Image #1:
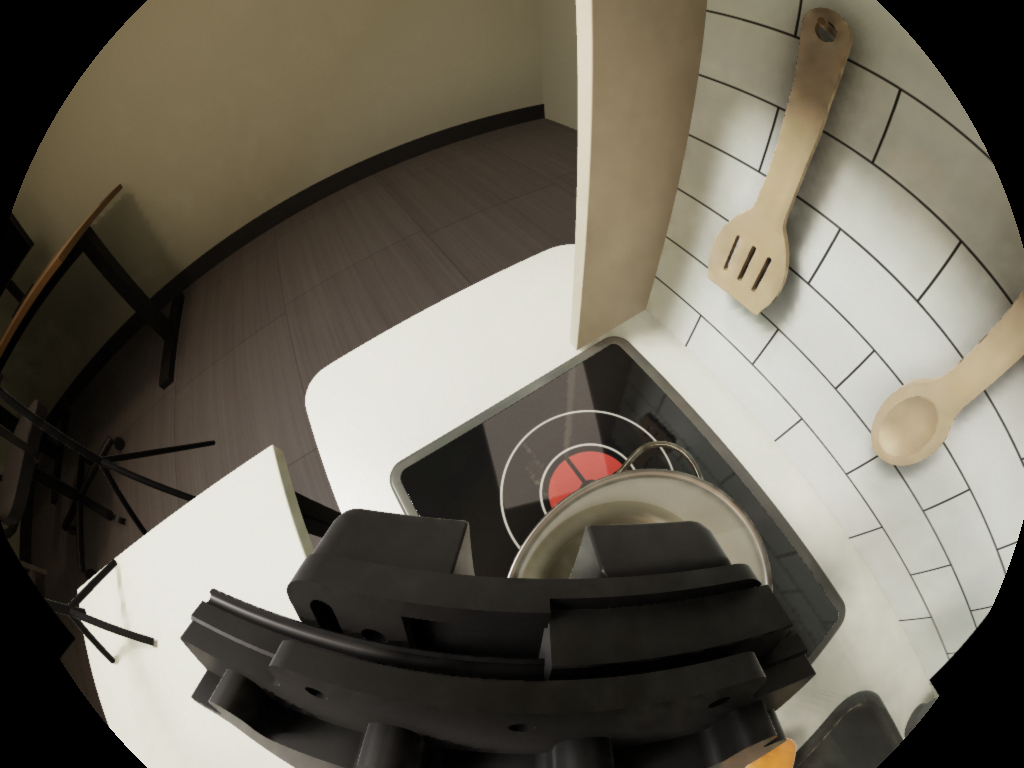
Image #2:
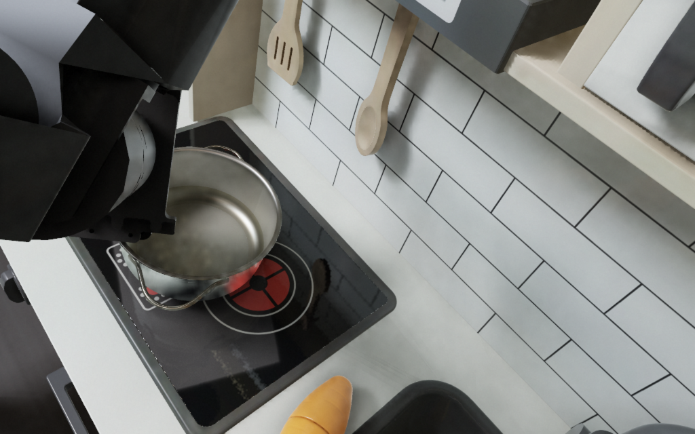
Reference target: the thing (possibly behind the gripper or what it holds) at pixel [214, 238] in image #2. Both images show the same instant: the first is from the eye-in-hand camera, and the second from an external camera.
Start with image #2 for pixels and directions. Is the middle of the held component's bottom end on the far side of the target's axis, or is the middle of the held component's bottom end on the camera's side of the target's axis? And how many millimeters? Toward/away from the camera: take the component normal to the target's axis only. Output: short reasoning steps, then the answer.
Image #2: leading end at (195, 245), target at (214, 238)
Image #1: leading end at (618, 601), target at (640, 571)
Let g be the gap along the axis, d the offset away from image #2's camera, and s the offset to the right in image #2
s ≈ -15.8 mm
In image #2 it looks -6.4 mm out along the axis: 0.6 g + 0.8 d + 0.02 s = -6.4
In image #1 it looks 15.0 mm across the axis (down is positive): -1.0 d - 0.01 s = 15.0
Solving: g = 9.6 mm, d = -14.8 mm
Final answer: 14.8 mm to the camera's side
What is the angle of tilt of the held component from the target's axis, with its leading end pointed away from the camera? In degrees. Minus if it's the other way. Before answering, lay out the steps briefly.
Leading end at (195, 245)
50 mm back along its center line: (199, 208)
If it were straight, that would be at (194, 205)
The difference has a component of 2.8 px towards the camera
At about 1.03 px/mm, that's 2.8 / 1.03 = 2.7 mm
Its back end leans asin(2.7 / 50) = 3° that way, so its leading end points away from the camera
Final answer: +3
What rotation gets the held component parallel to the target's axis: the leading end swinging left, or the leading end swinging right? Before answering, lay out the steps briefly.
Leading end at (195, 245)
50 mm back along its center line: (199, 208)
If it were straight, that would be at (194, 205)
The difference has a component of 5.9 px right
At about 1.43 px/mm, that's 5.9 / 1.43 = 4.1 mm
Its back end leans asin(4.1 / 50) = 5° that way, so its leading end points left
Final answer: Right
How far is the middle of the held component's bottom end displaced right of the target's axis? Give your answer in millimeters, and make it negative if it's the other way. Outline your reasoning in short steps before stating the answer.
Leading end at (195, 245), target at (214, 238)
Gap along the axis ≈ 9.8 mm
Pushed straight on, it lands at (195, 252)
Its miss has a component of 19.7 px left
Scale that way ≈ 1.24 px/mm
Offset = 19.7 / 1.24 = 15.9 mm
Final answer: -15.9
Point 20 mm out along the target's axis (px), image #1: (649, 569)
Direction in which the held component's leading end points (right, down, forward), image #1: [0.00, 0.47, 0.88]
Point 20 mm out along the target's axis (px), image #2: (215, 223)
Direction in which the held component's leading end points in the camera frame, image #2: [-0.31, 0.59, 0.75]
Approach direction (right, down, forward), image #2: [-0.22, 0.64, 0.74]
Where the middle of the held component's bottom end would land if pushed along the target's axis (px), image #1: (615, 600)
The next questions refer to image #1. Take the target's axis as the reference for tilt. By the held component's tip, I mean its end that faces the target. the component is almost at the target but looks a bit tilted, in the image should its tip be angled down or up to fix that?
its tip should be angled down.
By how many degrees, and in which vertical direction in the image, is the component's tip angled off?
3° up
